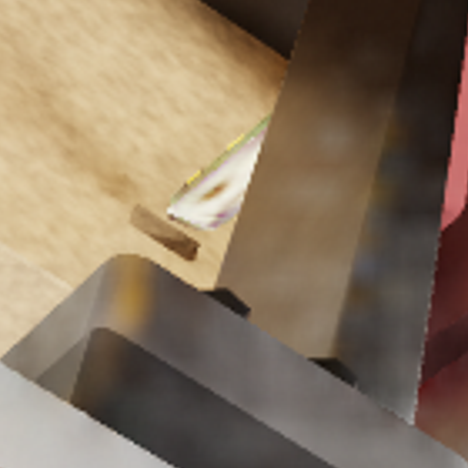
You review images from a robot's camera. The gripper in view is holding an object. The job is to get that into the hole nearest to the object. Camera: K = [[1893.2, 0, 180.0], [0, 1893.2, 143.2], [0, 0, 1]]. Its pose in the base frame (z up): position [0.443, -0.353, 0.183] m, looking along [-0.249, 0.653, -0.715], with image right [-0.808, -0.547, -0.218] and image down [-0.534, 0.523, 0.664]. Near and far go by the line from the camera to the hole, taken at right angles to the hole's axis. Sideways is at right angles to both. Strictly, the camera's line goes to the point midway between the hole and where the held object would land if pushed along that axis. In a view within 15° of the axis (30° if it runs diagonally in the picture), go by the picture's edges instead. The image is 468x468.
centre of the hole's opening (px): (164, 233)
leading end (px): (184, 222)
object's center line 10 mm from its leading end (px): (233, 181)
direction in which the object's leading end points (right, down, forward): [-0.53, 0.46, 0.71]
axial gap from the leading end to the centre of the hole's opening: 3.2 mm
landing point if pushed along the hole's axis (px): (168, 236)
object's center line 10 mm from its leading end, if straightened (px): (235, 176)
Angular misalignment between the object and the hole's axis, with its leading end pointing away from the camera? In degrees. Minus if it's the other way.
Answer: 4.5
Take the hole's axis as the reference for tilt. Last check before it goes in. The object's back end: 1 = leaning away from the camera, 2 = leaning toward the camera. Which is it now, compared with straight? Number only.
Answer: 2
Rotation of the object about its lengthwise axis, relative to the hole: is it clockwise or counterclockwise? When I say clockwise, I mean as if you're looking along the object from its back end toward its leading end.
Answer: counterclockwise
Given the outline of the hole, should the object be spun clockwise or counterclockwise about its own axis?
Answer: clockwise
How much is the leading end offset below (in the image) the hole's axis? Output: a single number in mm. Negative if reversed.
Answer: 0.6
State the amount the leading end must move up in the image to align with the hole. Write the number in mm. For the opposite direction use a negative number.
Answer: 0.6
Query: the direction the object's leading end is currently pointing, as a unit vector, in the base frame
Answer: [0.00, 1.00, -0.08]
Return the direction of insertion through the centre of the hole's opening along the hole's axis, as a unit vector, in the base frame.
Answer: [0.00, 1.00, 0.00]
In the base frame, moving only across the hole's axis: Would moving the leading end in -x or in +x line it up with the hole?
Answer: +x
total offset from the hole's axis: 0.6 mm
